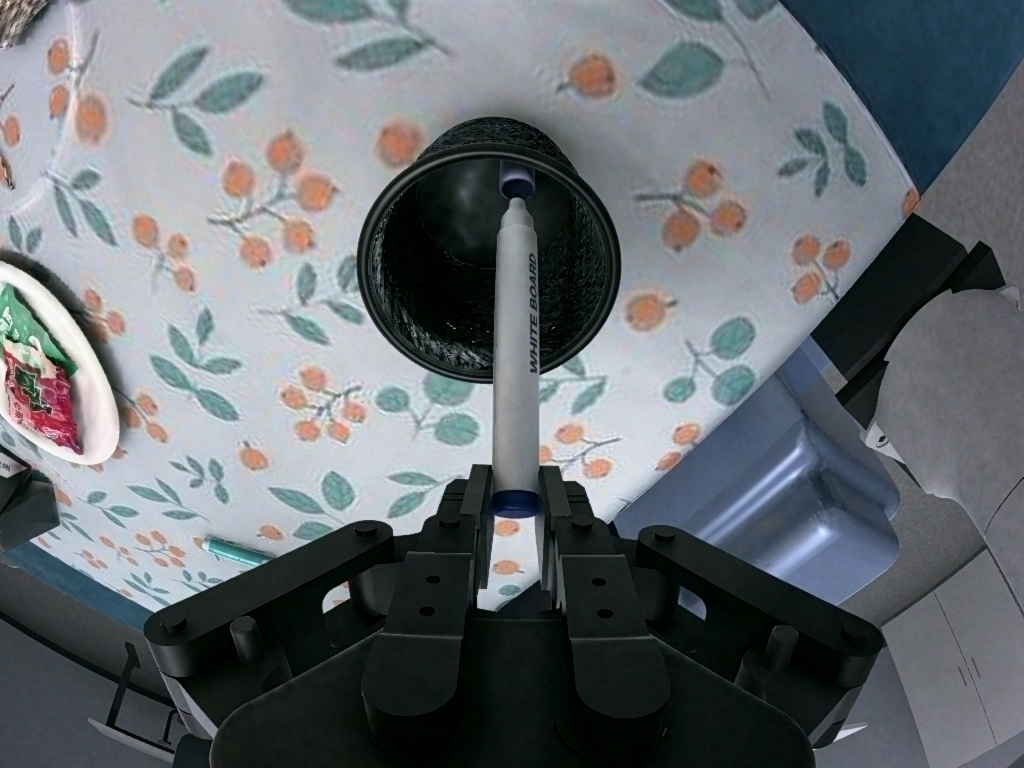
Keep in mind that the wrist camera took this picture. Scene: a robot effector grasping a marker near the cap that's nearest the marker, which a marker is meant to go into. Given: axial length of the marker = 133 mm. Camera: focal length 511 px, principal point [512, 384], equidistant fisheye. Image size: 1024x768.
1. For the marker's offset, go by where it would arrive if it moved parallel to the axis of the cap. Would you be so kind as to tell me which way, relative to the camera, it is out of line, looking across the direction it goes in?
Toward the camera
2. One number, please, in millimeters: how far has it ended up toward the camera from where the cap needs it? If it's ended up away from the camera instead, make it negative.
+7.3 mm
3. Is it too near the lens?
Yes
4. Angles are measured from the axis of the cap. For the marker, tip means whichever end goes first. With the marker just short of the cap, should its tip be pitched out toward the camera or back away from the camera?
Out toward the camera
